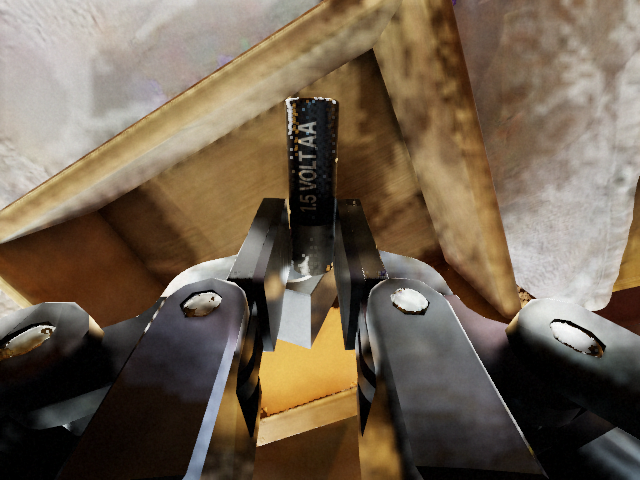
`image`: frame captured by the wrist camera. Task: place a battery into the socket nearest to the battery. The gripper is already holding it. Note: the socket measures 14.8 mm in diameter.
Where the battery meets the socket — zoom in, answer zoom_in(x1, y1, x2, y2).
zoom_in(130, 80, 380, 330)
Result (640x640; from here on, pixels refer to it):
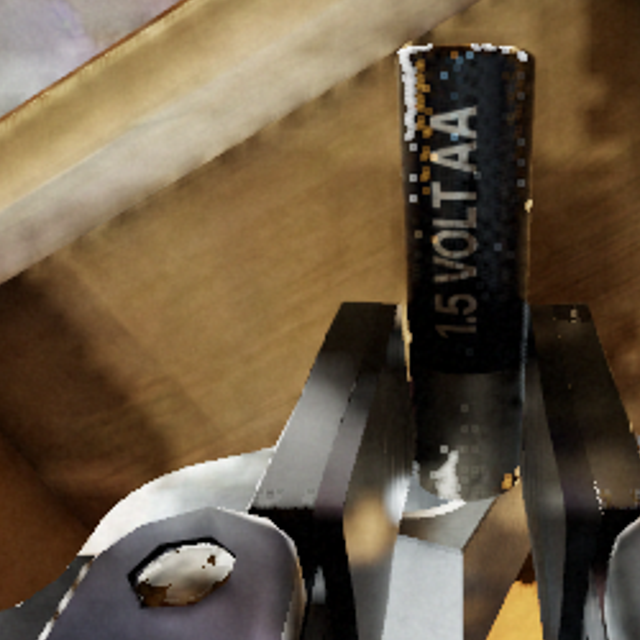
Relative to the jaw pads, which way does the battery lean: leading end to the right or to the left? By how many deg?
0°
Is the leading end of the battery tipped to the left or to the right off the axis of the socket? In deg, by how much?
0°
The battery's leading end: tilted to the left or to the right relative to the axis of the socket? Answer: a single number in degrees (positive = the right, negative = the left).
0
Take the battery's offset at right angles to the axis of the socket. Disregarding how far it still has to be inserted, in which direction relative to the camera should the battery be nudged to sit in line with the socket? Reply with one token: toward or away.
away
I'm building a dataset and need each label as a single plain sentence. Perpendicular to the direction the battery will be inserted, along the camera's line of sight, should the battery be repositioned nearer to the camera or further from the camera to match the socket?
It should be repositioned further from the camera.
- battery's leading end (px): [467, 482]
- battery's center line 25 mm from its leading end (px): [467, 299]
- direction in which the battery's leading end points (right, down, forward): [-0.01, 0.91, 0.42]
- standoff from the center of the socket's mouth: 0.2 cm
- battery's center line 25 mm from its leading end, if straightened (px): [468, 300]
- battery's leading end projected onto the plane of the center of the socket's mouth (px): [467, 497]
